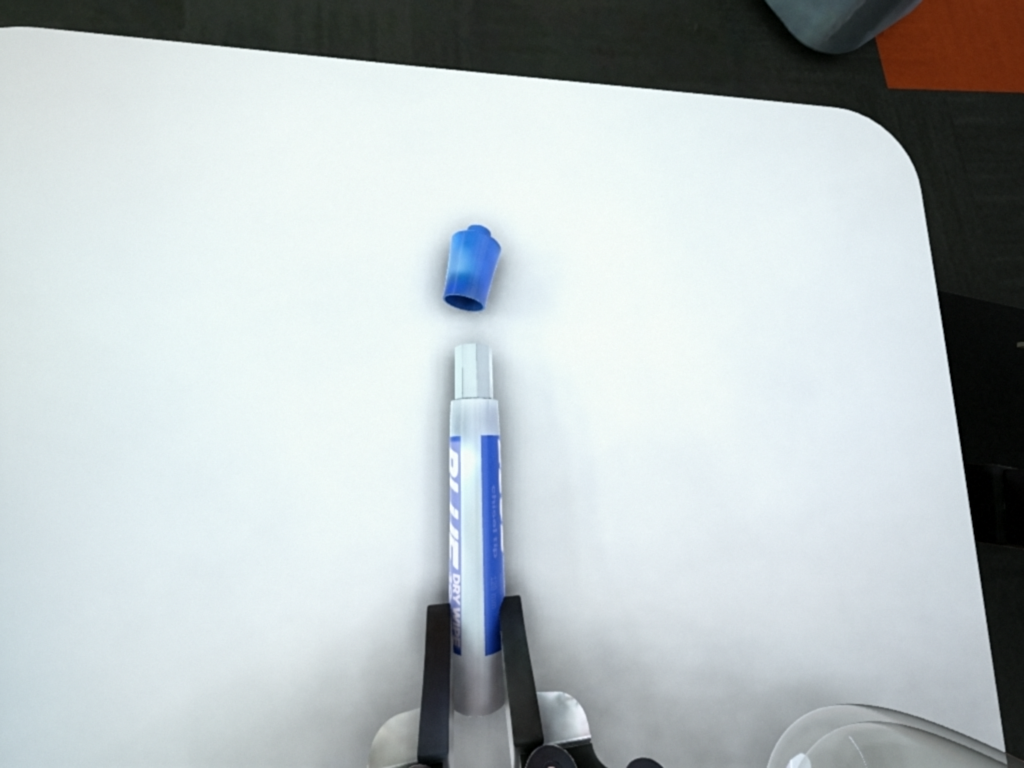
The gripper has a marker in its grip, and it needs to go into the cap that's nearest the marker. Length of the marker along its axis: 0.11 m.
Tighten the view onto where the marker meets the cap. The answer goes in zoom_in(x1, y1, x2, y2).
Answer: zoom_in(370, 220, 620, 470)
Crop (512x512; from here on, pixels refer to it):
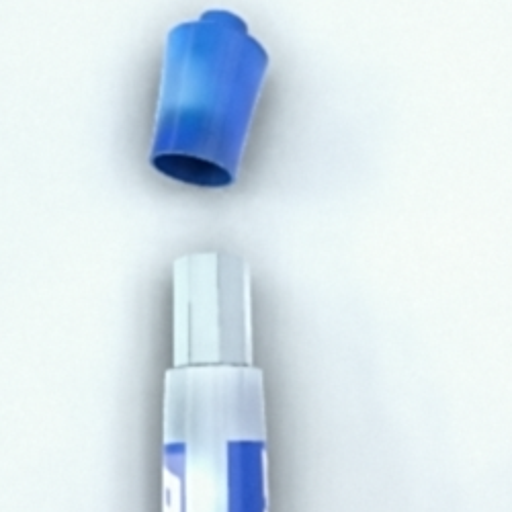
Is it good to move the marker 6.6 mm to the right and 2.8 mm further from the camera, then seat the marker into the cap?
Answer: Not yet. That move goes the wrong way. Swing the marker's rear end 12° to the left, pivoting on its leading end. Move the marker 6.6 mm to the left and 2.8 mm further from the camera. Then slide it straight in.
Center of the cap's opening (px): [192, 170]
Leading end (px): [212, 262]
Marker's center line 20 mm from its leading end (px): [213, 378]
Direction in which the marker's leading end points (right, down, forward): [-0.03, -0.99, 0.16]
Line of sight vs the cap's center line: 70°
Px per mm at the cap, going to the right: 5.7
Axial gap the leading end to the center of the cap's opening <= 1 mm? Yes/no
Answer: No
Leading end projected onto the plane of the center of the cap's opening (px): [230, 173]
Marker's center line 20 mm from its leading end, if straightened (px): [188, 376]
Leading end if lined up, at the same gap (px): [173, 257]
